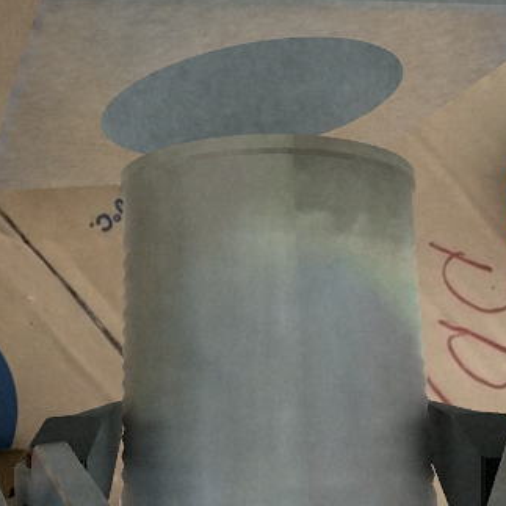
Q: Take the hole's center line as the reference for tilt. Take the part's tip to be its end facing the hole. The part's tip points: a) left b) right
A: b
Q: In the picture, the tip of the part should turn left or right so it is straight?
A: left
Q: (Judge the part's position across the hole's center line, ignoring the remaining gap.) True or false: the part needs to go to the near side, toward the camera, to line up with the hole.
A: True
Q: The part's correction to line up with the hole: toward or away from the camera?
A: Toward
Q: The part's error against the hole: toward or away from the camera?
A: Away
